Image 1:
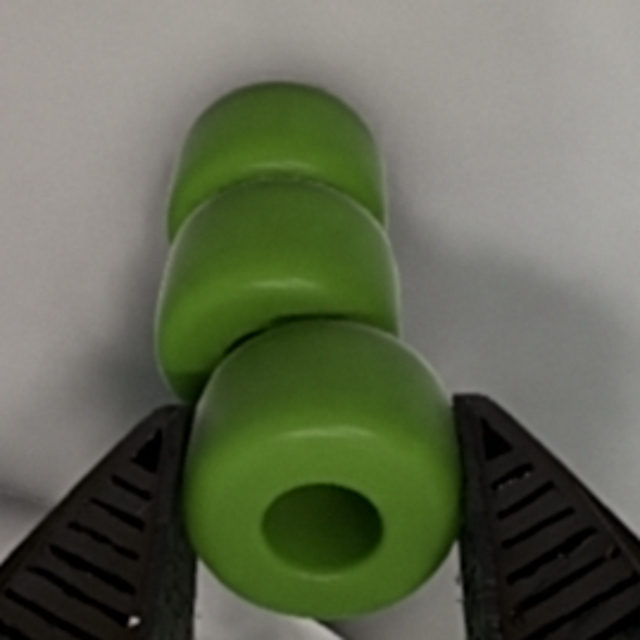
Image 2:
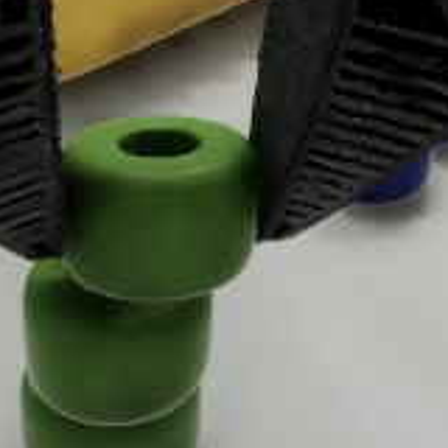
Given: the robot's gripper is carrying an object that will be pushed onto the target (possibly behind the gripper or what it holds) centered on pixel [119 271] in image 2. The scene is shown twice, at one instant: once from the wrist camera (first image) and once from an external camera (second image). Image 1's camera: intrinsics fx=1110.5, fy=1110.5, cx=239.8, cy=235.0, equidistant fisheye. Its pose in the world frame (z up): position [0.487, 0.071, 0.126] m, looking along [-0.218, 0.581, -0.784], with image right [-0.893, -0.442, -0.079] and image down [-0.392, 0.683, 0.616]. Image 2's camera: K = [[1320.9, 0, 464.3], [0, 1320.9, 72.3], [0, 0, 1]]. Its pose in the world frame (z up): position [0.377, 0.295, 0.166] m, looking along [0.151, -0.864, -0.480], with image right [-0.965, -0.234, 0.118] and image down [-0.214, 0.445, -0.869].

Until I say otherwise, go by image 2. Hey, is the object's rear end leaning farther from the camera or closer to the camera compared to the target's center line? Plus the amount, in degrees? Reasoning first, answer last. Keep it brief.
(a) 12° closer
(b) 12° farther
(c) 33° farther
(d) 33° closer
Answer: If it were straight, the object would be seen about 52° from end-on
It's seen about 64° from end-on
Its rear end leans 64 - 52 = 12° farther from the camera, so its leading end points closer to the camera
Answer: b
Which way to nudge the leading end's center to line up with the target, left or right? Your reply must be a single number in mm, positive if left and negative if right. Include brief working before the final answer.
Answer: Leading end at (159, 263), target at (119, 271)
Gap along the axis ≈ 3.6 mm
Pushed straight on, it lands at (159, 283)
Its miss has a component of 39.9 px right
Scale that way ≈ 6.92 px/mm
Offset = 39.9 / 6.92 = 5.8 mm
Answer: +5.8
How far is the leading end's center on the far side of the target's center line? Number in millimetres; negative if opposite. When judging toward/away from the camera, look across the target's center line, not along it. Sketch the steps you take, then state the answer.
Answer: Image 2: leading end at (159, 263), target at (119, 271)
Image 1: leading end at (325, 416), target at (275, 370)
Let g be the gap along the axis, d the offset away from image 2's camera, and s the offset to the right in image 2
s ≈ 5.8 mm
In image 2 it looks 0.8 mm out along the axis: 0.79 g + 0.61 d - 0.01 s = 0.8
In image 1 it looks 4.7 mm out along the axis: 0.71 g - 0.71 d - 0.02 s = 4.7
Solving: g = 3.6 mm, d = -3.2 mm
Answer: -3.2
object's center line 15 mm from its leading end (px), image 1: (322, 504)
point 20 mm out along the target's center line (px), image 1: (263, 514)
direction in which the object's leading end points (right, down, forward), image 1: [0.08, -0.44, 0.89]
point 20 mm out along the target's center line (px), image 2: (118, 159)
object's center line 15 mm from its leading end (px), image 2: (159, 169)
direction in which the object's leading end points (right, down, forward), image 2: [-0.07, 0.95, 0.30]
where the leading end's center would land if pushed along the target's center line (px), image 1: (325, 393)
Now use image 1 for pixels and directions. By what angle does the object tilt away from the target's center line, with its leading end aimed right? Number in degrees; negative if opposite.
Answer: 0
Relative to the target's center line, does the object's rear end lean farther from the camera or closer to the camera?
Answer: closer
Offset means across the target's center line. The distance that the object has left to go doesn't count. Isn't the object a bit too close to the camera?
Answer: No
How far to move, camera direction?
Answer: 3.2 mm toward the camera.
